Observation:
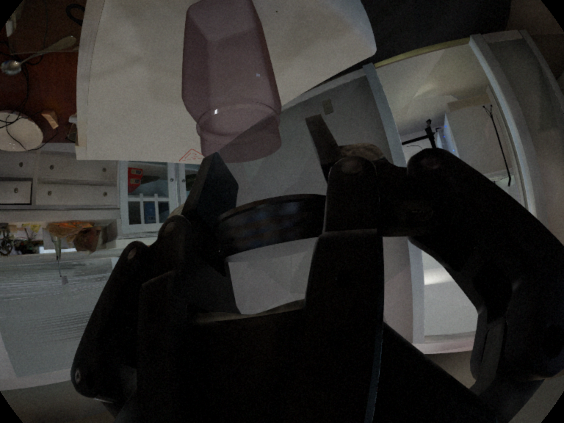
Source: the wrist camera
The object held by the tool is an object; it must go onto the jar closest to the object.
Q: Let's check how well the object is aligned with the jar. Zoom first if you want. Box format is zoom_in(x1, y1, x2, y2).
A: zoom_in(170, 0, 510, 340)
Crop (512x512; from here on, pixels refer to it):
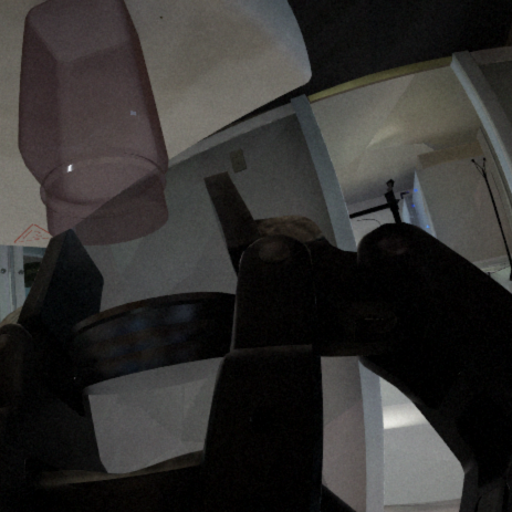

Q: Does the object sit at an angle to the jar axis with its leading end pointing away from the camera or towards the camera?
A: away

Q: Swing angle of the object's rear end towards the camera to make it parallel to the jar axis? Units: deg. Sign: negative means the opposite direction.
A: -11

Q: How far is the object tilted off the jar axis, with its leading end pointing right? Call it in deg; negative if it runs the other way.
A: -2

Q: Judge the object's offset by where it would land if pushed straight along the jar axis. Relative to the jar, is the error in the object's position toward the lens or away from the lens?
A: Toward the lens

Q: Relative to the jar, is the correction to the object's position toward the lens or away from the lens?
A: Away from the lens

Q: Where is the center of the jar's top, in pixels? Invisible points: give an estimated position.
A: (108, 224)

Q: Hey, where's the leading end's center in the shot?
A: (158, 328)

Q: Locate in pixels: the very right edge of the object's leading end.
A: (248, 312)

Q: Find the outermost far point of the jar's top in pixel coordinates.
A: (113, 243)

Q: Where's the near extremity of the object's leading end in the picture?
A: (160, 295)

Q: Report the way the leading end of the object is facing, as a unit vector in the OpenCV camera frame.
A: [-0.19, -0.94, 0.27]

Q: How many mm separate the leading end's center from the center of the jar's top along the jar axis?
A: 34.5 mm

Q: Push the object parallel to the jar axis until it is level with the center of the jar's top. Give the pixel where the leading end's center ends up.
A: (139, 193)

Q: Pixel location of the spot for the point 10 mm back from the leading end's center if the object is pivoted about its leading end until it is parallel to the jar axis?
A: (164, 371)
